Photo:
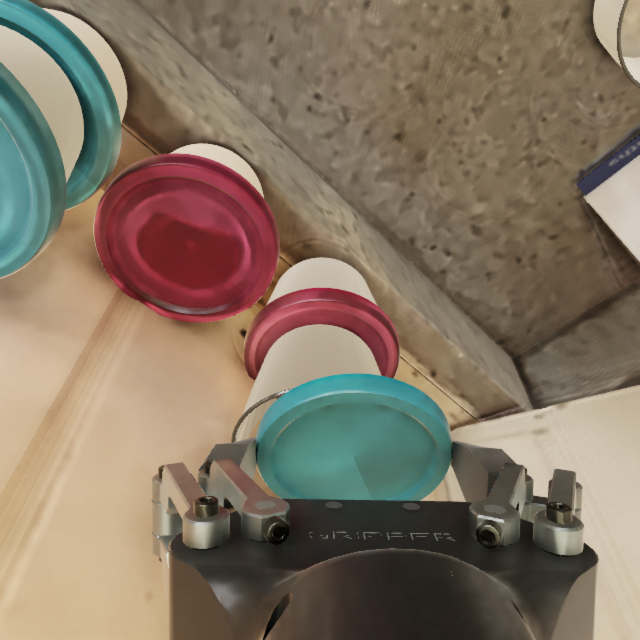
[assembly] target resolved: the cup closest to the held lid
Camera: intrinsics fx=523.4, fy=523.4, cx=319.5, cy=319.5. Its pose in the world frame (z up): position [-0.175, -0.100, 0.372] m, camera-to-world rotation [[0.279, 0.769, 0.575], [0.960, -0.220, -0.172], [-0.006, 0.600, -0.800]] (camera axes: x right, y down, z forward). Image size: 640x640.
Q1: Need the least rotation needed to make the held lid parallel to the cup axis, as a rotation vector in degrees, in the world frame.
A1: [0, 1, 0]

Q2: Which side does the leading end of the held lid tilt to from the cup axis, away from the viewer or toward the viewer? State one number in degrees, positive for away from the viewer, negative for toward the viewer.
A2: 1

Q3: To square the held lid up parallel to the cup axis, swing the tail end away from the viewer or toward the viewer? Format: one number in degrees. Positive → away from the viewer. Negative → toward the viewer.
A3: 1

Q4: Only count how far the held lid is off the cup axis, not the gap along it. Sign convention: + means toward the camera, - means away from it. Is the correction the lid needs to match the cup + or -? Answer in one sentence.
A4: The correction is -.

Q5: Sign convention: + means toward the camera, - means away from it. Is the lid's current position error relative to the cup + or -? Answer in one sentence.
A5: The error is +.

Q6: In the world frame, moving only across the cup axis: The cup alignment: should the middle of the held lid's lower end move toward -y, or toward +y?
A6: -y

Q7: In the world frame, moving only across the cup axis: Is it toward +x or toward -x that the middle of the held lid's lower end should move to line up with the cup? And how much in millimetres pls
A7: +x, 3.8 mm

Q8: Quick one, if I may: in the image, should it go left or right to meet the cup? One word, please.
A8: left

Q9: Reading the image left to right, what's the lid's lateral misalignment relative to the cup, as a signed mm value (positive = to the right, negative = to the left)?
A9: +14.5 mm

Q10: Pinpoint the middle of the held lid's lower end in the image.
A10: [352, 445]

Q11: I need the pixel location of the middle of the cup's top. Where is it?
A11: [319, 451]

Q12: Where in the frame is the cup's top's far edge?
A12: [321, 503]

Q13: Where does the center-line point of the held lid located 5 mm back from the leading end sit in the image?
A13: [353, 454]

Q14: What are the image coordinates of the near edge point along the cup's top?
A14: [315, 387]

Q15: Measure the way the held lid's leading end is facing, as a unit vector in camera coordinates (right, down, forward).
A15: [0.01, -0.59, 0.81]

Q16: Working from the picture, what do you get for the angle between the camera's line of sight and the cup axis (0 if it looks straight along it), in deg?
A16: 51°

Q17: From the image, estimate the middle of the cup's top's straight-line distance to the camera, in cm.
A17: 23.5 cm

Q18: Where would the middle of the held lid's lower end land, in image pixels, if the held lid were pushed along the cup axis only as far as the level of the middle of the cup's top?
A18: [352, 438]

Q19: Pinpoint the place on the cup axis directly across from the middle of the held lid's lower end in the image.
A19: [318, 457]

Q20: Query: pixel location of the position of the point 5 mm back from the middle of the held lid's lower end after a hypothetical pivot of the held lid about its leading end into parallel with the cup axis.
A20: [353, 454]
